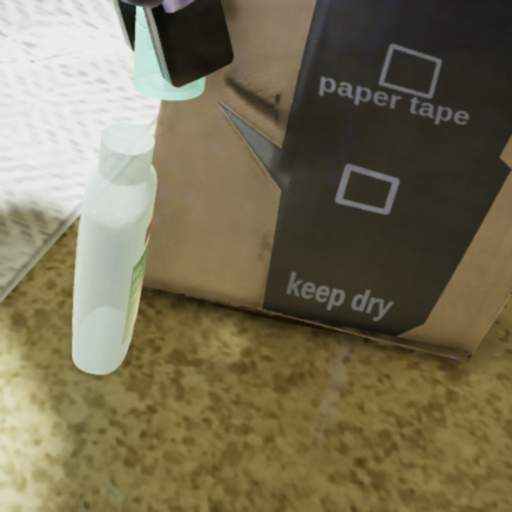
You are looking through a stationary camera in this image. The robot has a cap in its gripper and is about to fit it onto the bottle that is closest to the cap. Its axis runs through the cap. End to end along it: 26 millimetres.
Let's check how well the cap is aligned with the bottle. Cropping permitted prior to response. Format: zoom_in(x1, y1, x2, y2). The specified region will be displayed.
zoom_in(30, 0, 240, 210)
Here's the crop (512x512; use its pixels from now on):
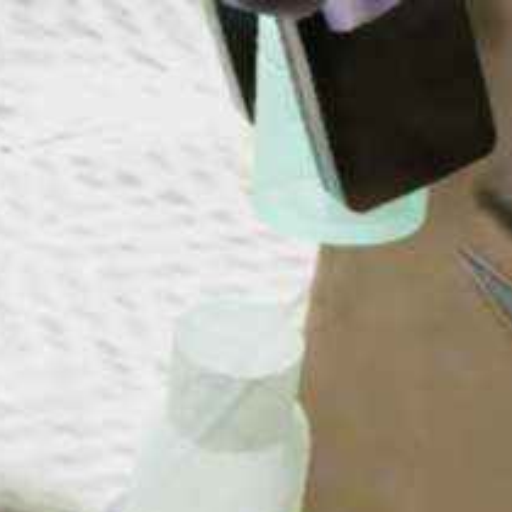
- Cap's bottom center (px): (339, 211)
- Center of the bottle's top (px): (239, 337)
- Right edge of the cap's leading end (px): (425, 218)
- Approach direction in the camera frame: [-0.20, 0.71, 0.67]
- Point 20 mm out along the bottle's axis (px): (254, 212)
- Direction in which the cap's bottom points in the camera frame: [-0.11, 0.84, 0.54]
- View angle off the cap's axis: 68°
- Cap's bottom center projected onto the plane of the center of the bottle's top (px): (319, 339)
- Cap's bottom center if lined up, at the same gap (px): (255, 207)
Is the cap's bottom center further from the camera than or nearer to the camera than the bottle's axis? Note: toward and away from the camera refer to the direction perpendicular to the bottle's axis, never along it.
Further
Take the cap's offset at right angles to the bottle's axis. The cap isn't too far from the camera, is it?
Yes, it is.
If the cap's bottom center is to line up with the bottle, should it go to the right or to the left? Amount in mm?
Left, 11 mm
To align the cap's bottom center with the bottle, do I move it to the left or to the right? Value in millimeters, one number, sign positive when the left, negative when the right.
+11
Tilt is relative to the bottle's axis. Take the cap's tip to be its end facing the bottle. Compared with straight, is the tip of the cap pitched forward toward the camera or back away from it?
The tip is pitched forward toward the camera.
